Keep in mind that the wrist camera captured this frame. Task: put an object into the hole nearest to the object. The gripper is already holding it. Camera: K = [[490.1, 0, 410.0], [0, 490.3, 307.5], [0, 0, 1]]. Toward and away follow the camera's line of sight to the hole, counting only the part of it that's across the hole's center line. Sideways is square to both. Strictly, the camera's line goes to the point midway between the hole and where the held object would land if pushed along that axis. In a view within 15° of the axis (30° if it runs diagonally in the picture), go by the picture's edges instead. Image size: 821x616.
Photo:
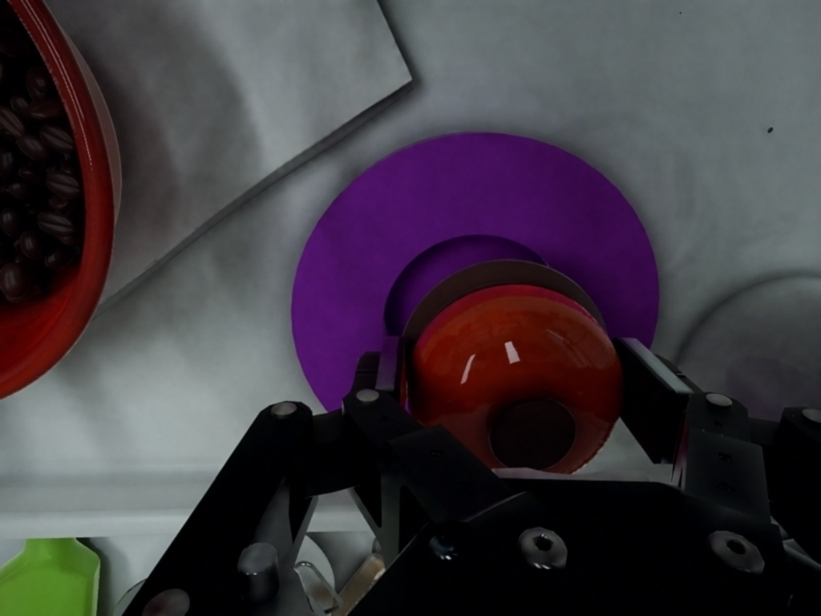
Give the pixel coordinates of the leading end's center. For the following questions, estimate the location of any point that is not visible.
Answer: [500, 359]

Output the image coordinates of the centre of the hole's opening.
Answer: [474, 327]

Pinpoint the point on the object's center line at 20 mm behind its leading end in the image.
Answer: [512, 389]

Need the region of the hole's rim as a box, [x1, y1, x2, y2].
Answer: [383, 235, 568, 407]

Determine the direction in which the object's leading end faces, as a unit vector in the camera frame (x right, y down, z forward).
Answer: [-0.01, -0.35, 0.94]

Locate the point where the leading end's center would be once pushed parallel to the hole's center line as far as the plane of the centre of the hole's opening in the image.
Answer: [489, 330]

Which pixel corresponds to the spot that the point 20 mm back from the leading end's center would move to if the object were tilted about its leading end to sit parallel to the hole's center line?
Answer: [512, 390]

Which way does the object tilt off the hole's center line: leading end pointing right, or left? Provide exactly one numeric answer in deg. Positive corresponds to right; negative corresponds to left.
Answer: -1

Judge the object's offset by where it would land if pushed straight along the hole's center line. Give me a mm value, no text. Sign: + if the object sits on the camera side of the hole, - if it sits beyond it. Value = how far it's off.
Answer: -3.4

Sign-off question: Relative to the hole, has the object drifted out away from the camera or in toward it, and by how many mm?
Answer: Out away from the camera, 3.4 mm

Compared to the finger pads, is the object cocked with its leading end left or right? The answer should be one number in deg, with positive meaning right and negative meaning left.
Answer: -1
